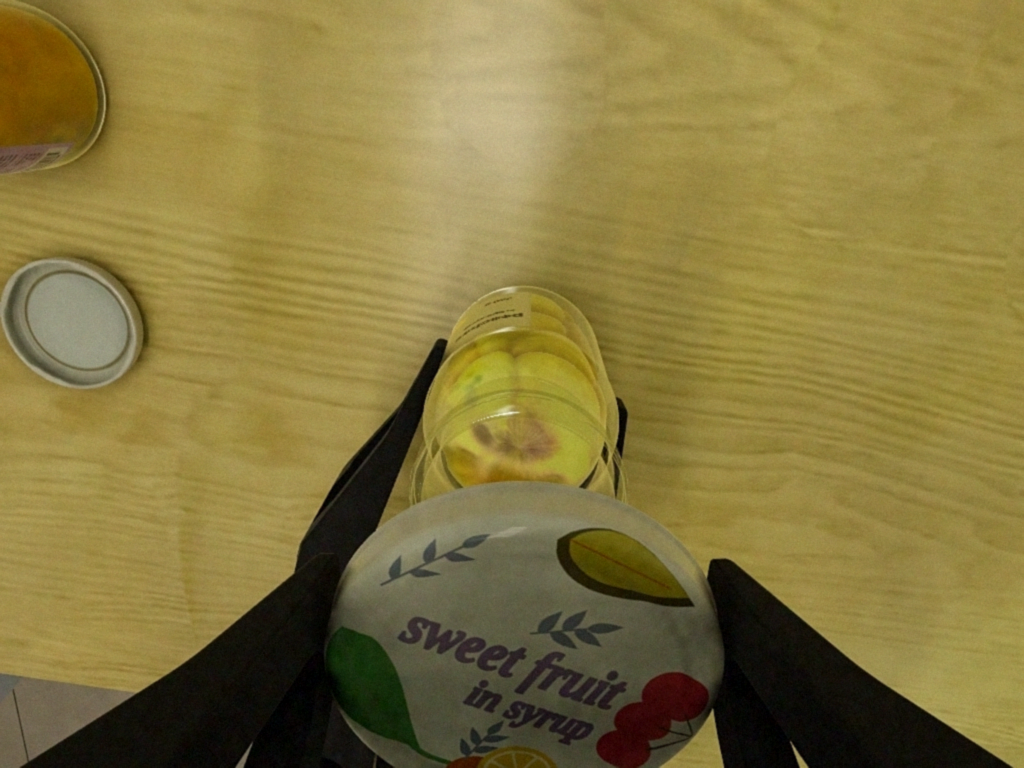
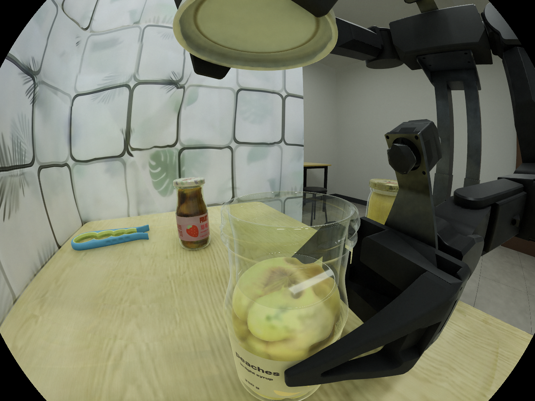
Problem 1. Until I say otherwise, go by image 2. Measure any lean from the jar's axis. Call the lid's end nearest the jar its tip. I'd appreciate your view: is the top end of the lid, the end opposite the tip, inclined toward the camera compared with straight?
No
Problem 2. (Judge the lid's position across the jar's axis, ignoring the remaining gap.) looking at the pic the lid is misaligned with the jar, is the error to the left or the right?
to the left
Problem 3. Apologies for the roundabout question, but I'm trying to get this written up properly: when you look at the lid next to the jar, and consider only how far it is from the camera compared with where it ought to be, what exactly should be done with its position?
Move it farther from the camera
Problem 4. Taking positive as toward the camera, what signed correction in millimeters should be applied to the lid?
-8.0 mm
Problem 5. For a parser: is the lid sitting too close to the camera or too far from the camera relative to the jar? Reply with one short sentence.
It is too close to the camera.
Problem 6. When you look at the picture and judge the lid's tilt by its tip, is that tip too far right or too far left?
The tip is too far left.
